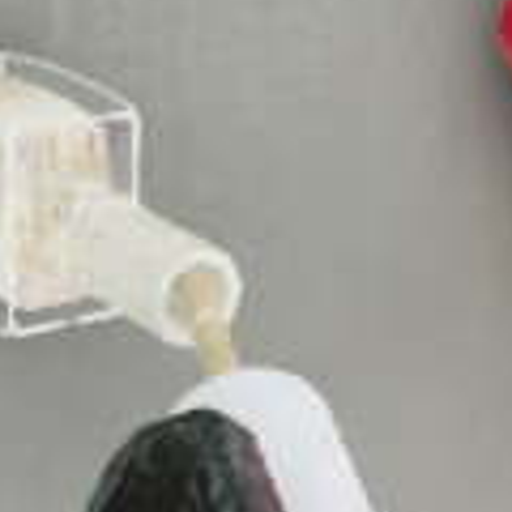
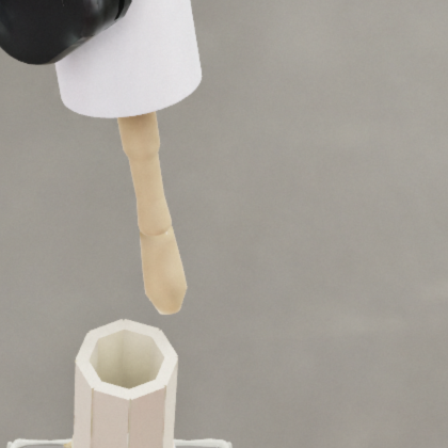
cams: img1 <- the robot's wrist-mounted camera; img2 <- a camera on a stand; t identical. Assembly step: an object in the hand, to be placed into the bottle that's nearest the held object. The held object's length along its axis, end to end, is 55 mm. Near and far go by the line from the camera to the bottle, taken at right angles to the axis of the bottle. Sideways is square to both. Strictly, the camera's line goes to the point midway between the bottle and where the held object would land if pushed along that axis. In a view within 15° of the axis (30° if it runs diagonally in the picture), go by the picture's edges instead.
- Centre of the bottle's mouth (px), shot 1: (197, 298)
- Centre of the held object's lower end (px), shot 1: (191, 275)
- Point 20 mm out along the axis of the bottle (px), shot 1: (314, 369)
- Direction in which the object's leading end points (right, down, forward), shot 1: [-0.13, -0.46, 0.88]
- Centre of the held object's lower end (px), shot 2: (169, 310)
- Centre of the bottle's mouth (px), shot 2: (126, 359)
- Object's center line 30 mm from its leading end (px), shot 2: (127, 61)
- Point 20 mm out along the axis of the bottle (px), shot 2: (131, 241)
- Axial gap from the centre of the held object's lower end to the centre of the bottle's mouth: 4.1 mm
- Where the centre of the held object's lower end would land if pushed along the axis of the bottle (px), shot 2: (168, 333)
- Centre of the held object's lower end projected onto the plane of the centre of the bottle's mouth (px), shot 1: (169, 262)
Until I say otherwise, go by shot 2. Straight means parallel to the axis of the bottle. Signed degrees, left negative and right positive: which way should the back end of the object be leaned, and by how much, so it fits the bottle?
+11.2°
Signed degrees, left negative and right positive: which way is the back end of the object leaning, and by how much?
-11.2°
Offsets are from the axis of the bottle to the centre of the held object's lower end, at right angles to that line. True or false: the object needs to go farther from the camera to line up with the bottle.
False
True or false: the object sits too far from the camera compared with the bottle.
True
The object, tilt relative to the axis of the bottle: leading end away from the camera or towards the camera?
Towards
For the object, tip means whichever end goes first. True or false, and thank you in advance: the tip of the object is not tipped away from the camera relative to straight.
True
